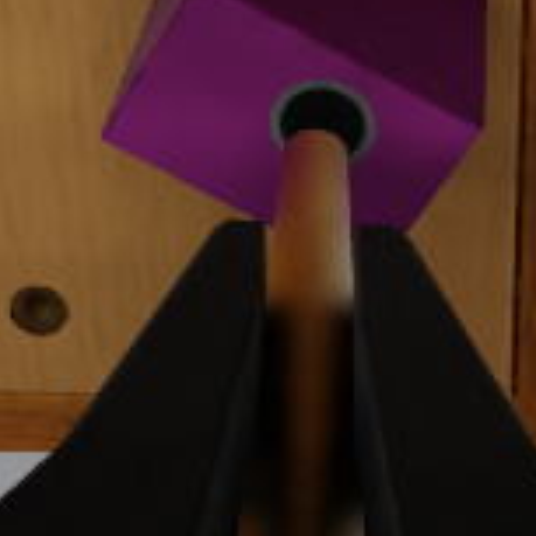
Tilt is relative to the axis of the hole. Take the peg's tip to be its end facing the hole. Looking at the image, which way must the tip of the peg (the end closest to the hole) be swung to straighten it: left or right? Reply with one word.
right
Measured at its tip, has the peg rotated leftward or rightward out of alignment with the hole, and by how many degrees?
Leftward, 5°
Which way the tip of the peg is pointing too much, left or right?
It points too much to the left.
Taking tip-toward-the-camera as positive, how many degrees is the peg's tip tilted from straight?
4 degrees
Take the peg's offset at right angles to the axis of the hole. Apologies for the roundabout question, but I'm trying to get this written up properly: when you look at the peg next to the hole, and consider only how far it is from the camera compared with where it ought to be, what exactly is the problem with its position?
It's too close to the camera
